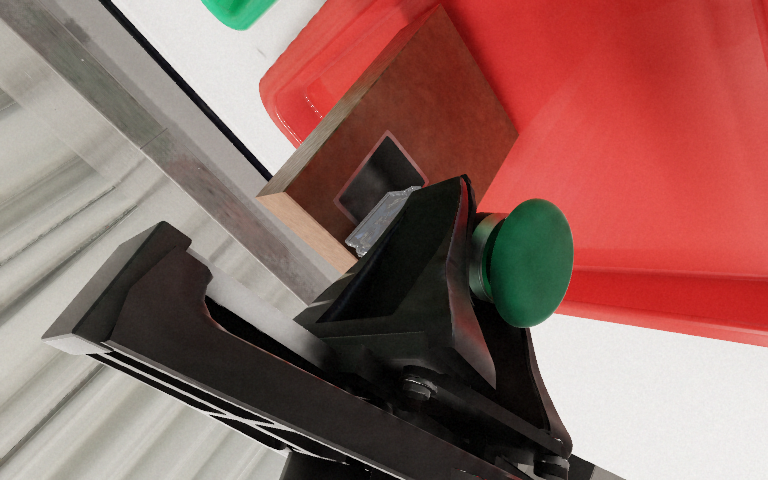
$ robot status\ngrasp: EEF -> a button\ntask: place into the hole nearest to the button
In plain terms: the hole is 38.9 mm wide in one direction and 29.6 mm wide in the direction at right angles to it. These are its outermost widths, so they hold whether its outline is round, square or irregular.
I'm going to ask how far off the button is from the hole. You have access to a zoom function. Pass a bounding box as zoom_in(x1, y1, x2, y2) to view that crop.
zoom_in(300, 60, 610, 370)
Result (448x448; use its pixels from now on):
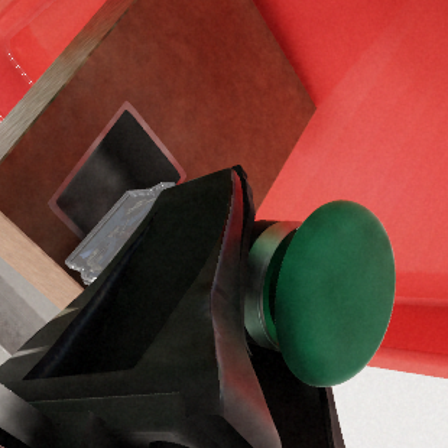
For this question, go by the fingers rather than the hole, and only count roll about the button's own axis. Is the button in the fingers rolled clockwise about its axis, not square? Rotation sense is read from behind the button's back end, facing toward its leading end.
Yes
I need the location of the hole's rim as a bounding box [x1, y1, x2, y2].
[54, 107, 182, 269]
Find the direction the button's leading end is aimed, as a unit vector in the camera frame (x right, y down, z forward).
[-0.60, -0.10, 0.79]
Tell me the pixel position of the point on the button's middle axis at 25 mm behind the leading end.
[179, 268]
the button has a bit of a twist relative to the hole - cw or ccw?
cw
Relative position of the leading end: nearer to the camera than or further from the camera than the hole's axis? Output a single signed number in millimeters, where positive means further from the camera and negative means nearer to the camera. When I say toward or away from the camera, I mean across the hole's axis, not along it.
-3
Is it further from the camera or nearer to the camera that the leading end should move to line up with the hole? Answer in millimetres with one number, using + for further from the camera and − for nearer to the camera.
+3
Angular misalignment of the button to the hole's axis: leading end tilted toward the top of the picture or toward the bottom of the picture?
Up
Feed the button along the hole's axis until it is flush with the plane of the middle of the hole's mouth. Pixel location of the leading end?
[119, 258]
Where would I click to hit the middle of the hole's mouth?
[123, 188]
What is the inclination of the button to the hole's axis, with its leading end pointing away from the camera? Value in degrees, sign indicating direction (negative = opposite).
-1
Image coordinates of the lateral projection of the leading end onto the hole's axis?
[126, 188]
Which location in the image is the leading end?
[122, 258]
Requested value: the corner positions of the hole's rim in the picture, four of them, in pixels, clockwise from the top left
[126, 107], [182, 176], [120, 269], [54, 202]
